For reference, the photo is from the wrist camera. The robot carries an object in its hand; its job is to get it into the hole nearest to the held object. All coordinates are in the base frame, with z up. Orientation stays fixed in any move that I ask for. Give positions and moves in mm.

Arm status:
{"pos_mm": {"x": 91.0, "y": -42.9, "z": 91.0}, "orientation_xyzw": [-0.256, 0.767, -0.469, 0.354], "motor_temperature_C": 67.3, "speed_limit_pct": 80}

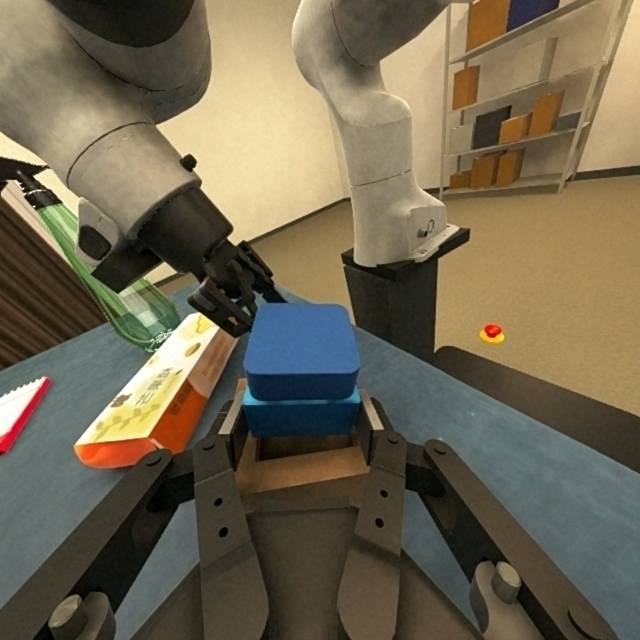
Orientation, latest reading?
[-0.256, 0.767, -0.469, 0.354]
